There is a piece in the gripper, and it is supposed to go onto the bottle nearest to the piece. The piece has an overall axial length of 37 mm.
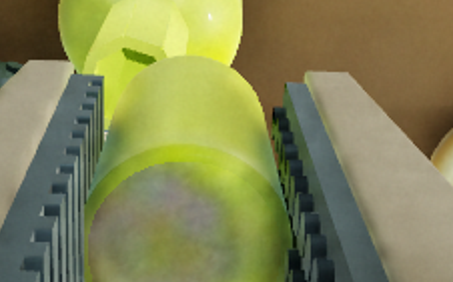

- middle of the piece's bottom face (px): (188, 129)
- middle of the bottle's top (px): (129, 87)
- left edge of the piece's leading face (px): (112, 129)
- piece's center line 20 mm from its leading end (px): (186, 186)
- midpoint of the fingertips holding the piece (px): (186, 179)
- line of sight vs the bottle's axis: 15°
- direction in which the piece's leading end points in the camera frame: [-0.02, -0.42, 0.91]

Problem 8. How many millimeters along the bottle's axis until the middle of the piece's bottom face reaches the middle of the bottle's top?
Unclear when looking along the axis: about 8 to 22 mm. A side view would help.
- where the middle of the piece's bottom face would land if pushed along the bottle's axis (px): (192, 91)
